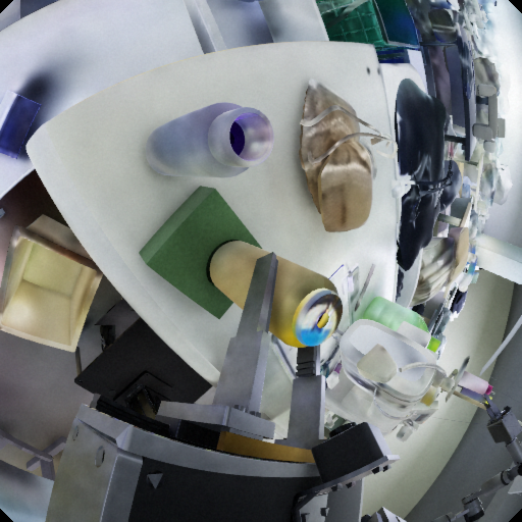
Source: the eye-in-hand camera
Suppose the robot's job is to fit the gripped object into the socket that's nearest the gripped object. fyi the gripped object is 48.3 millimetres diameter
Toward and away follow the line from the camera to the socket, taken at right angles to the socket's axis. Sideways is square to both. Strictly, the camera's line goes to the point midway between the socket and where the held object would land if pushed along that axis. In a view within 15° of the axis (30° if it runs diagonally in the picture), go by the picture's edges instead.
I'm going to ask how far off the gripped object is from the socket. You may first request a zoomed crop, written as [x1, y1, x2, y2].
[140, 150, 370, 380]
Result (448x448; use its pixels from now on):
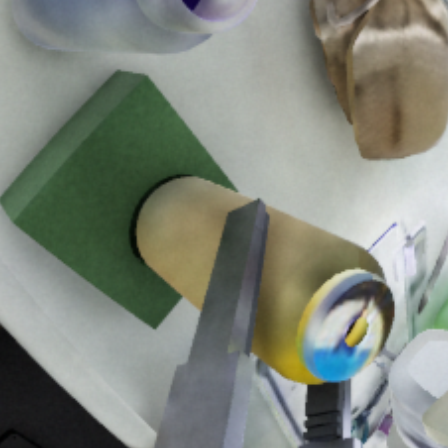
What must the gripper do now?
Tilt the gripped object's tail end 10° farther from the camera, pivoting on its leading end. Move the gripped object 1 mm down in the image. Then push it straight in.
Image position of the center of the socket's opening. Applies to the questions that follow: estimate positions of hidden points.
(176, 224)
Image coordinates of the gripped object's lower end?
(182, 226)
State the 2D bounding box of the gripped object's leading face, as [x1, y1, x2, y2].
[135, 177, 225, 273]
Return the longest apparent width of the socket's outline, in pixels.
104
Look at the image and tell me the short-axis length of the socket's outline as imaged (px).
82
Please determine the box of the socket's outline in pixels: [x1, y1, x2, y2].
[129, 174, 218, 272]
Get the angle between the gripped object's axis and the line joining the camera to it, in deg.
29
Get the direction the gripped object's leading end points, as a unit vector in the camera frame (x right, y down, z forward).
[-0.51, -0.24, 0.83]
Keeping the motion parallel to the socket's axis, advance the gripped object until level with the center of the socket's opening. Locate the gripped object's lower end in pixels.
(177, 223)
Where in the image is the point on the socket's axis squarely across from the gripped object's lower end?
(181, 228)
